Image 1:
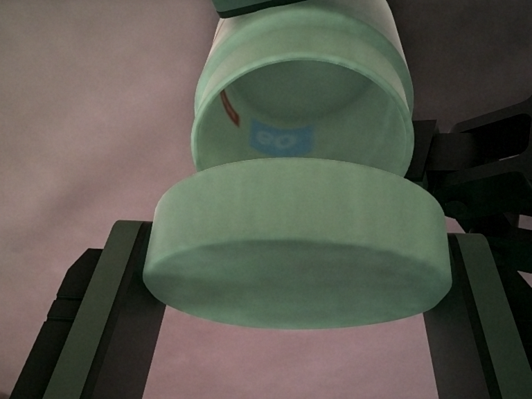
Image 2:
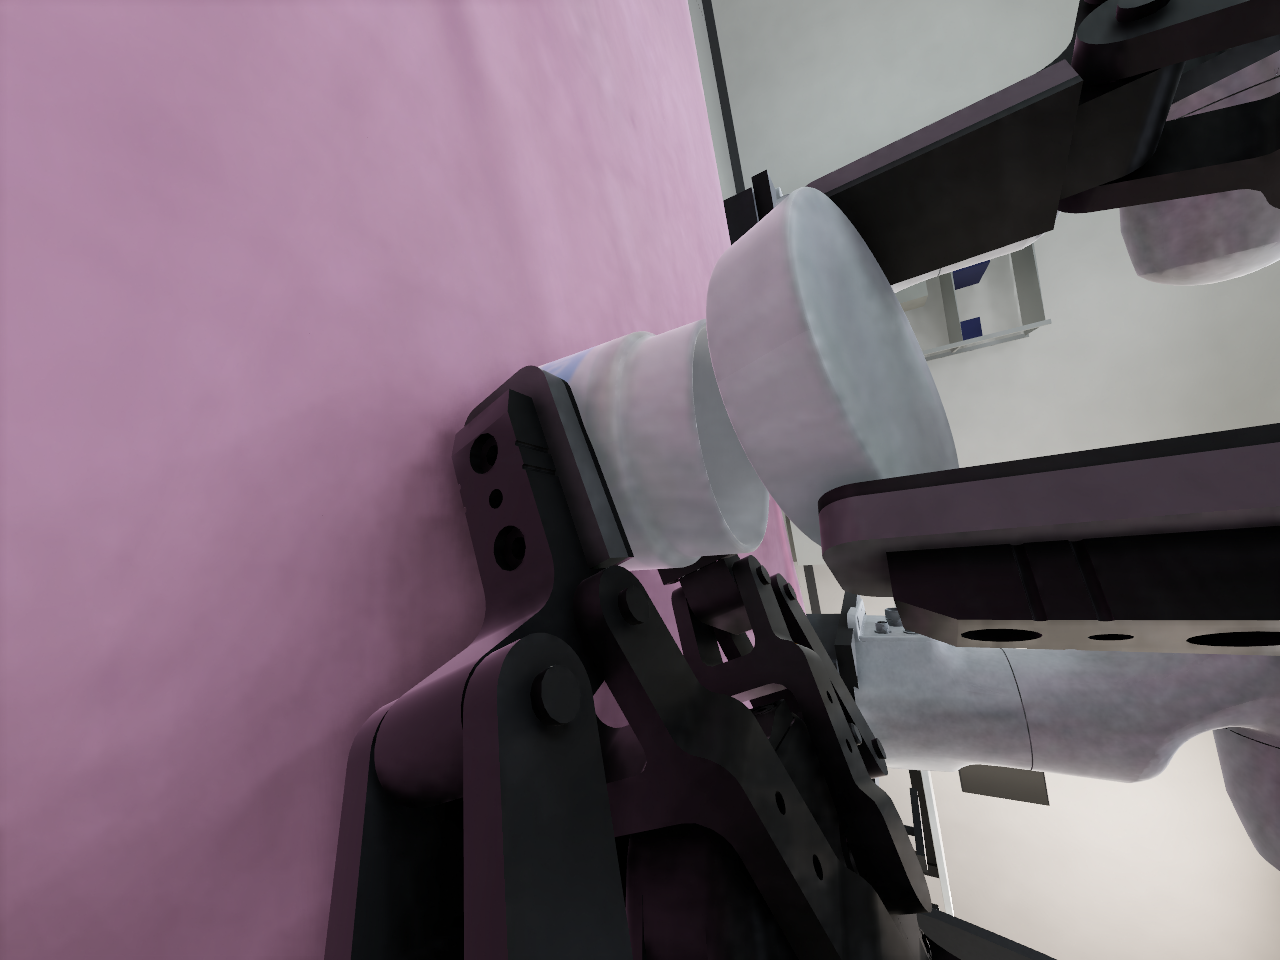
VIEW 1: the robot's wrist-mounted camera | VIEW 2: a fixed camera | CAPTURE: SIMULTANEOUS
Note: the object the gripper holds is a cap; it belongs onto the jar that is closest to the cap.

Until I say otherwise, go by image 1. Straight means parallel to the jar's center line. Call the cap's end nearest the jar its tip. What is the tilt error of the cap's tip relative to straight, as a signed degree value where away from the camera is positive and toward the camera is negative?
-19°
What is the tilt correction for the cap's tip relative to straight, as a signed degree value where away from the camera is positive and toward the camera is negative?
+19°
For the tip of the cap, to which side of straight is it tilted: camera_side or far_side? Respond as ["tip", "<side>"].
["tip", "camera_side"]
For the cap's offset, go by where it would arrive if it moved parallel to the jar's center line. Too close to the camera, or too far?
Too far.
